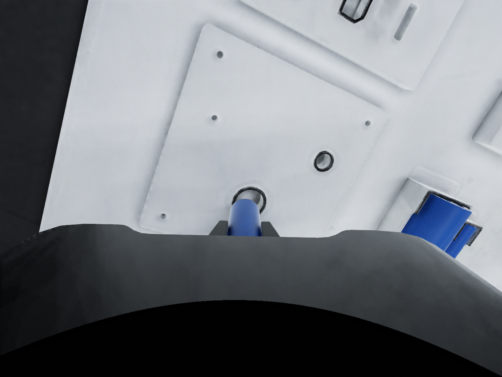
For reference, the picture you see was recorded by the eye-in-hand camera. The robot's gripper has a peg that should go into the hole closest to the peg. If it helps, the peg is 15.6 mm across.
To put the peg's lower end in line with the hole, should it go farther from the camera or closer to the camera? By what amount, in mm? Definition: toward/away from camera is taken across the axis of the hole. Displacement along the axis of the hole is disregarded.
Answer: farther, 4 mm
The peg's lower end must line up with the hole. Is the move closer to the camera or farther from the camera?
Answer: farther
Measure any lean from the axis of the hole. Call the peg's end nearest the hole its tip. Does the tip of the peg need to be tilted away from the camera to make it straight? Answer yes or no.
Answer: no
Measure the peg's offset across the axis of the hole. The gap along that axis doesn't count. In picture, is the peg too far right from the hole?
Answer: No
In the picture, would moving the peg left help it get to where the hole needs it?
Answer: No
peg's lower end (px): (244, 211)
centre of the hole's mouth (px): (249, 203)
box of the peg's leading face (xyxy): [230, 198, 259, 224]
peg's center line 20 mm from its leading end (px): (244, 230)
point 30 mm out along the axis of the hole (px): (261, 229)
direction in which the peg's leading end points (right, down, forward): [-0.01, -0.37, 0.93]
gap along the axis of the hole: 14 mm
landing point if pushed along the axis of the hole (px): (240, 200)
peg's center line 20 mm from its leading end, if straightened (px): (252, 230)
